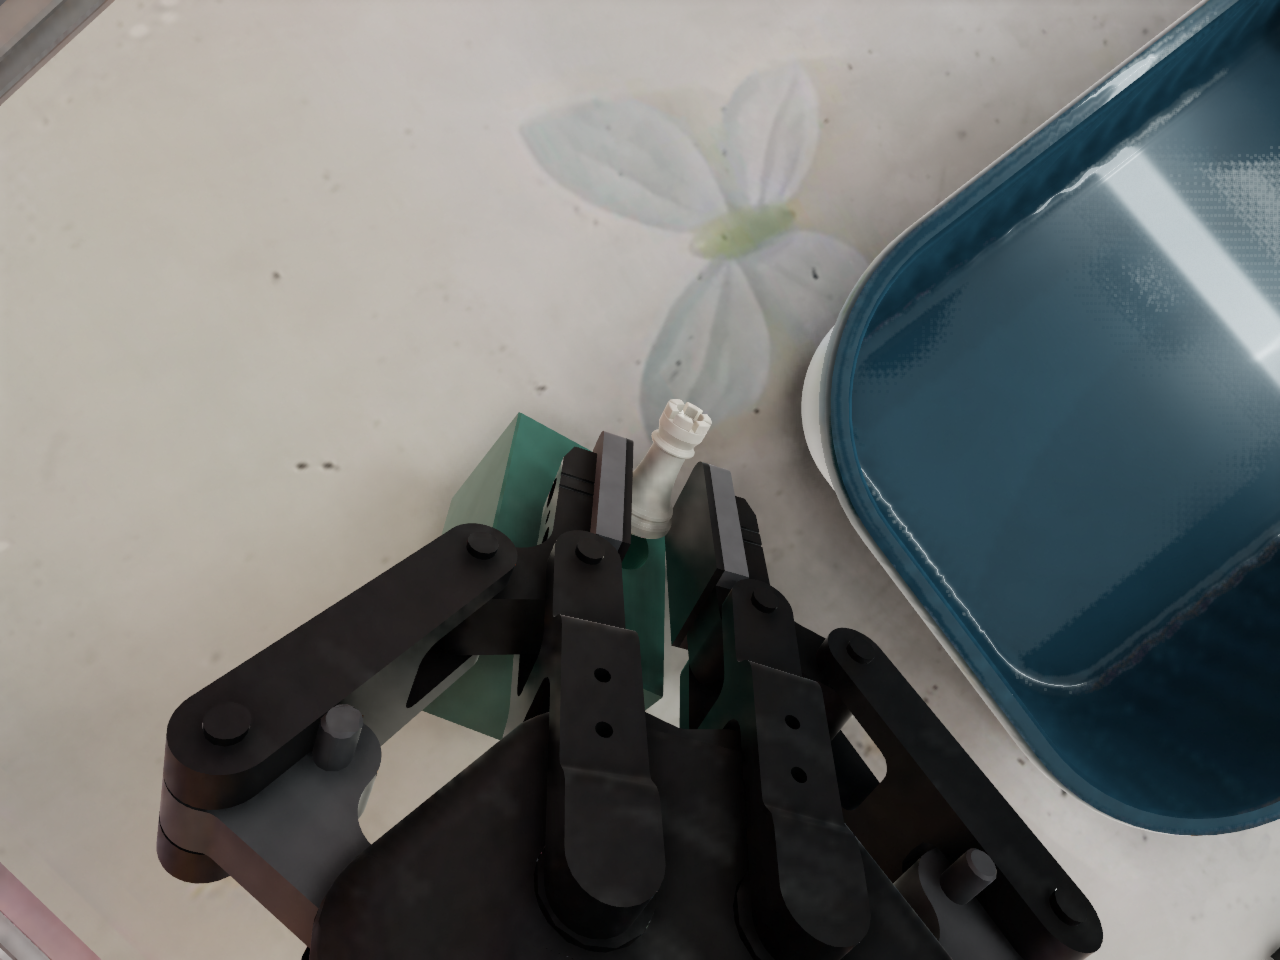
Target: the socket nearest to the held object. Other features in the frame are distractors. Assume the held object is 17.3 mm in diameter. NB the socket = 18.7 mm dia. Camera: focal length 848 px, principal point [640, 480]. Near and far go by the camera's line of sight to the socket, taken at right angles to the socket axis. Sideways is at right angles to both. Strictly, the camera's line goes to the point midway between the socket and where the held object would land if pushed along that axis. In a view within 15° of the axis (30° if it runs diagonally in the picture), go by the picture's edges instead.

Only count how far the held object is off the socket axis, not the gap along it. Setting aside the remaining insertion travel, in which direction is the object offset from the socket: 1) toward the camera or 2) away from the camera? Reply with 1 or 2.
1
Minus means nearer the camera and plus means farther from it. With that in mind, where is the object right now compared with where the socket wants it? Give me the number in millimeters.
-3 mm
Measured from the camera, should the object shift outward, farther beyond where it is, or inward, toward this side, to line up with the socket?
Outward
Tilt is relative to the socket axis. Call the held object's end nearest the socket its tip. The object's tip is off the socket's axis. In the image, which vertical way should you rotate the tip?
Up
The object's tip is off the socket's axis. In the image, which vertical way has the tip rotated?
Down
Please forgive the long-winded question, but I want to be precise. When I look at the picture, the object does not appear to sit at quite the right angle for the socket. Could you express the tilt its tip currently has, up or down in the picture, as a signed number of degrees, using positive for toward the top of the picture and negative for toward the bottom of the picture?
-14°
